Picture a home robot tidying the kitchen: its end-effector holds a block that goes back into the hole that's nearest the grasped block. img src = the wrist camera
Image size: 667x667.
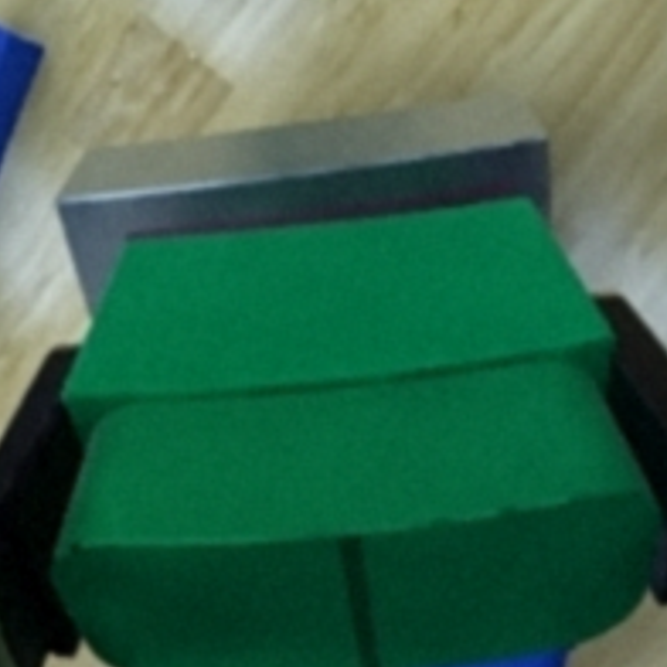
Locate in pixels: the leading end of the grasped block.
(337, 308)

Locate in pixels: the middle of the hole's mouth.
(333, 294)

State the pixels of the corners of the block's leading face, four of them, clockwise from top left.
(122, 239), (531, 195), (531, 357), (163, 396)

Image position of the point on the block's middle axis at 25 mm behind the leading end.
(345, 409)

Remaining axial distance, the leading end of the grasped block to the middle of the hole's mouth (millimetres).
24.7 mm

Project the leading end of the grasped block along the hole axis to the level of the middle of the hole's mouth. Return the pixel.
(330, 234)

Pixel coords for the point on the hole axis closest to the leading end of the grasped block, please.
(340, 373)

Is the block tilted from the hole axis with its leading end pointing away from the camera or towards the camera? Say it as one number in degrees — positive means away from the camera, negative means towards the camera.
1

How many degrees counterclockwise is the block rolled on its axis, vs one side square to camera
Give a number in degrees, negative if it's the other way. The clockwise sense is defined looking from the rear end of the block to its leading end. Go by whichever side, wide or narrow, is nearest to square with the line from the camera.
2

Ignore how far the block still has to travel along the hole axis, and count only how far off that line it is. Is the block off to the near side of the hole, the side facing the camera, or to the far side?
near

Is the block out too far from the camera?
No
